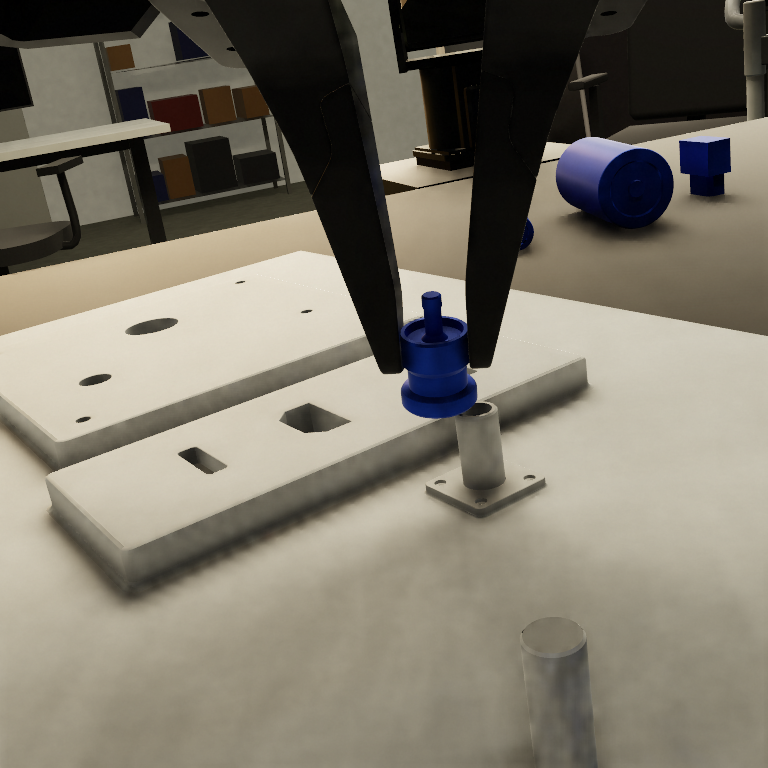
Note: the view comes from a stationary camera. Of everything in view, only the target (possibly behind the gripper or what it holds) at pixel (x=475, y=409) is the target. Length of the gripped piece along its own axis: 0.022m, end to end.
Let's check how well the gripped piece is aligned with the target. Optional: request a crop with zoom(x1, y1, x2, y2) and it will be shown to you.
zoom(310, 260, 540, 490)
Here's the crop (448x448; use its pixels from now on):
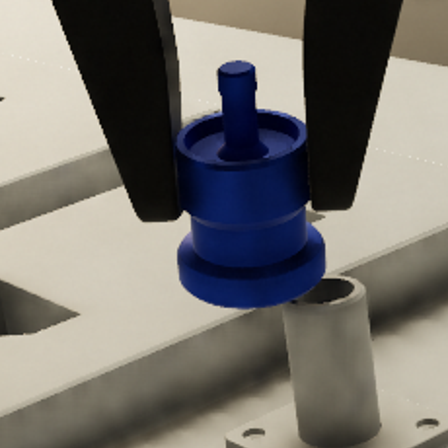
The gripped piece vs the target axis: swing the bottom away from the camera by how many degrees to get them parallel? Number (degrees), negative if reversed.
-8
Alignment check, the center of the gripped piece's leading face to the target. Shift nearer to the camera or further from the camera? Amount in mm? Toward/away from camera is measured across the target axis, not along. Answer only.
Nearer, 2 mm
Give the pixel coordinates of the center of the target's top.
(322, 290)
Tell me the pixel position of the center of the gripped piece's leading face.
(252, 273)
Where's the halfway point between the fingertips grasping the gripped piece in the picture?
(260, 212)
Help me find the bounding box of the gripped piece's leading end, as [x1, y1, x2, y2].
[179, 238, 326, 311]
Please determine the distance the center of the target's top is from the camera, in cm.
18.4 cm
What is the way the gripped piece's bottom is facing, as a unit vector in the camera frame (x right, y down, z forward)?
[0.10, 0.88, 0.47]
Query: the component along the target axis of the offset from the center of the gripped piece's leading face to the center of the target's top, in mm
2 mm
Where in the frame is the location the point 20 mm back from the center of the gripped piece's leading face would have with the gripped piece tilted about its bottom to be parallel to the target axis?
(225, 79)
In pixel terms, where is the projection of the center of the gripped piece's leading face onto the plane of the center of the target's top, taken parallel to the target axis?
(255, 293)
